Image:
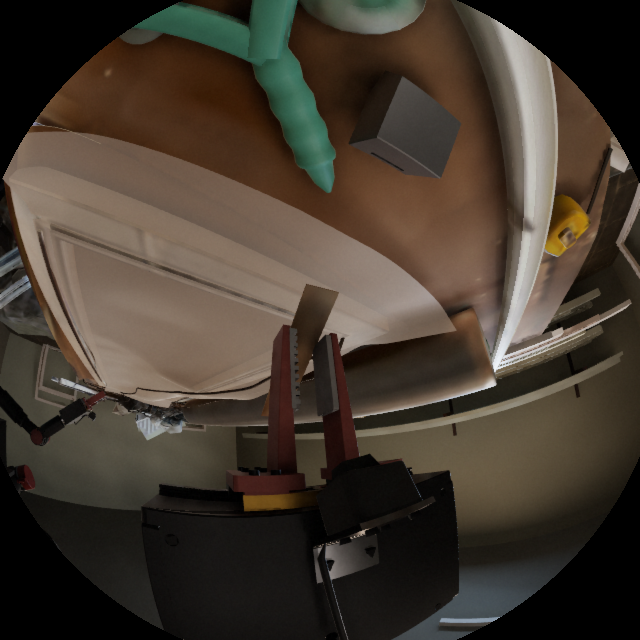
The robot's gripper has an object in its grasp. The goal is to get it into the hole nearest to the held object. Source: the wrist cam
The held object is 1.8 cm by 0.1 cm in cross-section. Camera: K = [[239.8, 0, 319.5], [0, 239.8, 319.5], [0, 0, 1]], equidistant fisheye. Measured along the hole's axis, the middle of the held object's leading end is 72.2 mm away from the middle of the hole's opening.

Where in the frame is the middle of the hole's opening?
[387, 161]
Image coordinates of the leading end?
[323, 288]
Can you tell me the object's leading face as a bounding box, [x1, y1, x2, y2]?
[306, 283, 339, 292]
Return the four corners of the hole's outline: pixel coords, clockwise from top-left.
[369, 152], [372, 152], [404, 170], [401, 170]
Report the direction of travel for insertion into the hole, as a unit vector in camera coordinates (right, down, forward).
[0.34, -0.83, -0.44]
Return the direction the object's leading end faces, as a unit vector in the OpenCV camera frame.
[0.35, -0.83, -0.43]
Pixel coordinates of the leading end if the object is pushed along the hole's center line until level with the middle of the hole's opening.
[377, 152]
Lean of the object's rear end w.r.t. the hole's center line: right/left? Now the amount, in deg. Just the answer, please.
0°
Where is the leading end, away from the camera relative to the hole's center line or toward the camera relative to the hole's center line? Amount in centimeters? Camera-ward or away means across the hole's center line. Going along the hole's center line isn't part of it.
Toward, 1.0 cm
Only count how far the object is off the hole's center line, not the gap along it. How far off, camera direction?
10 mm too close to the camera.
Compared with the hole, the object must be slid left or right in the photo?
Right
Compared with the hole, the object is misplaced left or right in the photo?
Left
